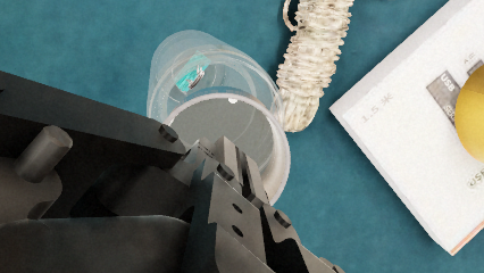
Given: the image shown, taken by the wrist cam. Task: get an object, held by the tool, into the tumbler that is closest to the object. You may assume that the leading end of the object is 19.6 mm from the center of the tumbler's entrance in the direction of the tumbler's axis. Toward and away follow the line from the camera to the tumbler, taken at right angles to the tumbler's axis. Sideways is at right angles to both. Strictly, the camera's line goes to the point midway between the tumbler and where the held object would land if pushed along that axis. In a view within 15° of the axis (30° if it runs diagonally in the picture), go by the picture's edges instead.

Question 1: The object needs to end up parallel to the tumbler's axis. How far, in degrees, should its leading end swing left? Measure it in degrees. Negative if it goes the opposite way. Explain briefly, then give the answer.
Leading end at [220, 143]
10 mm back along its center line: [220, 151]
If it were straight, that would be at [224, 151]
The difference has a component of 3.2 px left
At about 2.62 px/mm, that's 3.2 / 2.62 = 1.2 mm
Its rear end leans asin(1.2 / 10) = 7° that way, so its leading end points right
=> 7
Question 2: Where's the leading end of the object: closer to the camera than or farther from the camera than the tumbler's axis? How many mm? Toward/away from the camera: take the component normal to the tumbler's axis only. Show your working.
Leading end at [220, 143], tumbler at [220, 123]
Gap along the axis ≈ 19.6 mm
Pushed straight in, it lands at [214, 130]
Its miss has a component of 3.7 px farther from the camera
Scale that way ≈ 2.15 px/mm
Offset = 3.7 / 2.15 = 1.7 mm
=> farther, 1.7 mm
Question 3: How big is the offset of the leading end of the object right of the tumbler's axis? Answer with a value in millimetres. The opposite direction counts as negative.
-3.7
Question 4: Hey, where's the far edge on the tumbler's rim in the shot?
[245, 174]
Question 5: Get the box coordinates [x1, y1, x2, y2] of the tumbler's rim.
[158, 63, 278, 181]
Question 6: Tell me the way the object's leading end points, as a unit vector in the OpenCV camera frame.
[-0.06, -0.09, 0.99]
